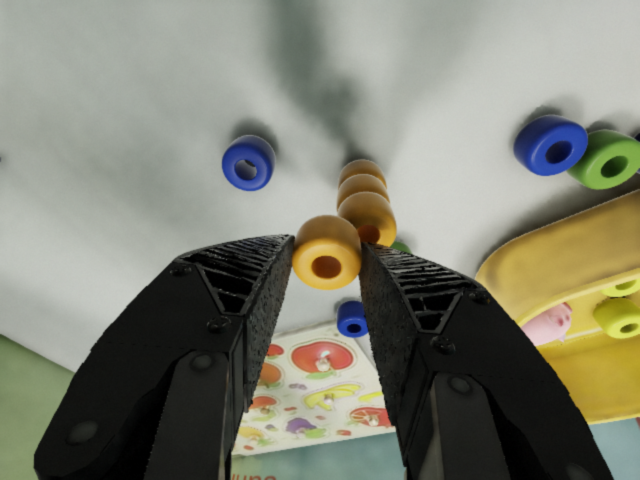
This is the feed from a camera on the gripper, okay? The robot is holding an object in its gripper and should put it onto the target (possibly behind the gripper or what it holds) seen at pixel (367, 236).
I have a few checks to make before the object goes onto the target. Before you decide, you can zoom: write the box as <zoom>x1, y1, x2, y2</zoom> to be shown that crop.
<zoom>220, 160, 420, 360</zoom>
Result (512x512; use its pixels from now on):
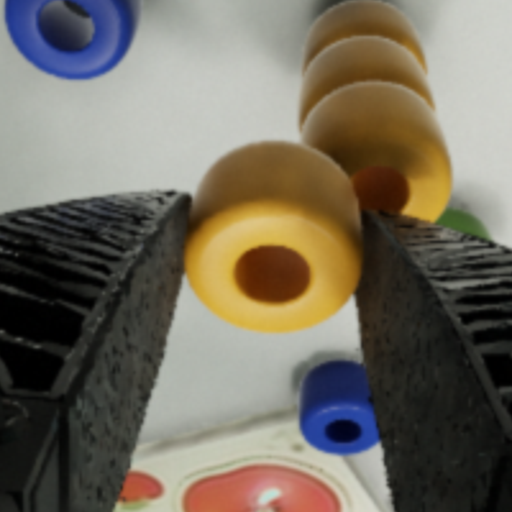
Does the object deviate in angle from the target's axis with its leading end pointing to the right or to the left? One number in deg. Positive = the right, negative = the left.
0
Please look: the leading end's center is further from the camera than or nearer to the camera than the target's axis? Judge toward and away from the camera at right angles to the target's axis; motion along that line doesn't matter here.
nearer
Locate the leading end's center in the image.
(275, 202)
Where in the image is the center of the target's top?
(376, 194)
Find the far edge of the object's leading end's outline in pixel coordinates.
(281, 261)
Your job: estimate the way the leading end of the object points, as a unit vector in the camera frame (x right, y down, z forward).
[0.05, -0.59, 0.81]
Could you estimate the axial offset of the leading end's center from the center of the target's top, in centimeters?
0.57 cm
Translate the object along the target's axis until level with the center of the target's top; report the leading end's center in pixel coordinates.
(276, 182)
